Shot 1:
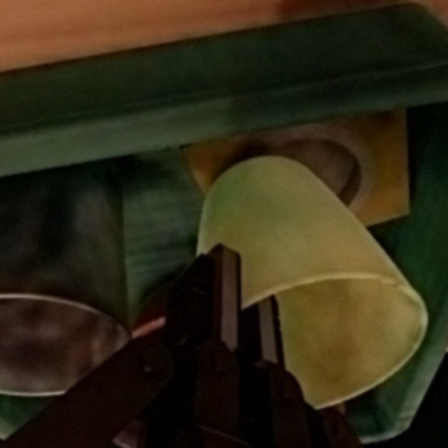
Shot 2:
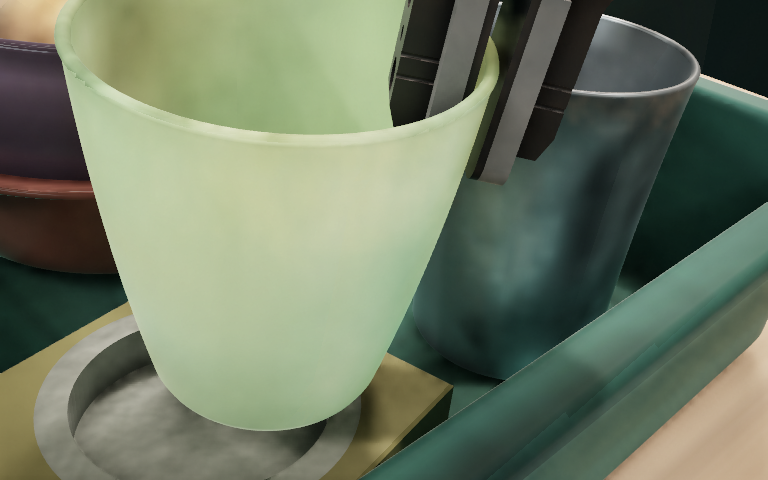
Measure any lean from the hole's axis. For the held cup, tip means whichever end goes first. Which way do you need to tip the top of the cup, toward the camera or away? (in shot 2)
away

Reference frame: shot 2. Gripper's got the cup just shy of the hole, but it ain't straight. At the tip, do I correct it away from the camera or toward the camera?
Toward

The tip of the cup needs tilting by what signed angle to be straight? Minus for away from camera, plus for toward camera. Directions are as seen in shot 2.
+6°

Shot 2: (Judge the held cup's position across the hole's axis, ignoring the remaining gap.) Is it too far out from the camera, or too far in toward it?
Too far out from the camera, 10.9 mm.

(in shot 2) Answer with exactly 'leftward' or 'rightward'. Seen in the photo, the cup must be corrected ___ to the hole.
leftward

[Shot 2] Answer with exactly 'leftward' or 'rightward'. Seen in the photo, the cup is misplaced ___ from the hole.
rightward

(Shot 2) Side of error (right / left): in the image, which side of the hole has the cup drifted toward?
Right
